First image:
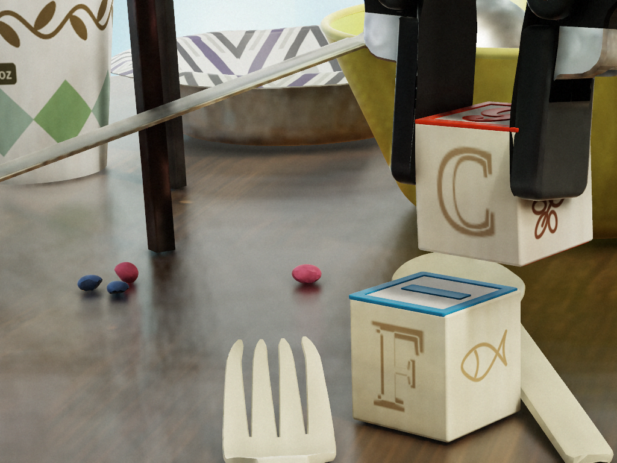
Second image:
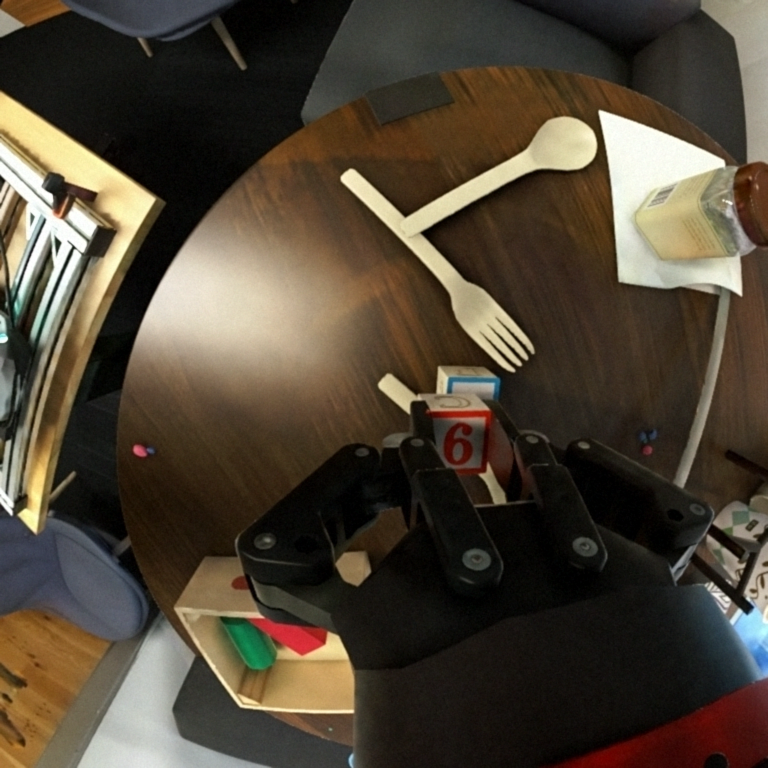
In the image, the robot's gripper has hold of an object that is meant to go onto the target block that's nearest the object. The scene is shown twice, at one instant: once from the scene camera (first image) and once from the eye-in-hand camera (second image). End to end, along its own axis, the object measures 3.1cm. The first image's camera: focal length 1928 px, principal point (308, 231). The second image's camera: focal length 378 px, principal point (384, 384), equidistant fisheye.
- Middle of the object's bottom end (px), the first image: (505, 245)
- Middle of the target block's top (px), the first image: (434, 290)
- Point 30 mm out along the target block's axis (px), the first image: (431, 164)
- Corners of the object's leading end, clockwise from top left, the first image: (416, 250), (491, 225), (594, 240), (521, 268)
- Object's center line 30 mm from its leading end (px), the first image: (504, 115)
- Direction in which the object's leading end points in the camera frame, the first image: [0.03, 0.97, 0.23]
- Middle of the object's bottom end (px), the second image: (445, 421)
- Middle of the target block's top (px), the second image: (471, 403)
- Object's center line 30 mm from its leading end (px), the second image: (456, 444)
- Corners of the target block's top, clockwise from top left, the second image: (446, 376), (500, 377), (495, 428), (443, 428)
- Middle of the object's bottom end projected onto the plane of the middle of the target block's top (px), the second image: (441, 415)
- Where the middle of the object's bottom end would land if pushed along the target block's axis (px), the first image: (506, 294)
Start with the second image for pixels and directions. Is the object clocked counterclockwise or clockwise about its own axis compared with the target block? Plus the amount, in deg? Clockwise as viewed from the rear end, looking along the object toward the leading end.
Counterclockwise, 0.8°
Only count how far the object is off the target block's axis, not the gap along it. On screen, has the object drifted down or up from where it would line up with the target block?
Down
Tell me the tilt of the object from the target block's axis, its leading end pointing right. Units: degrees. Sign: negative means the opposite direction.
0.2
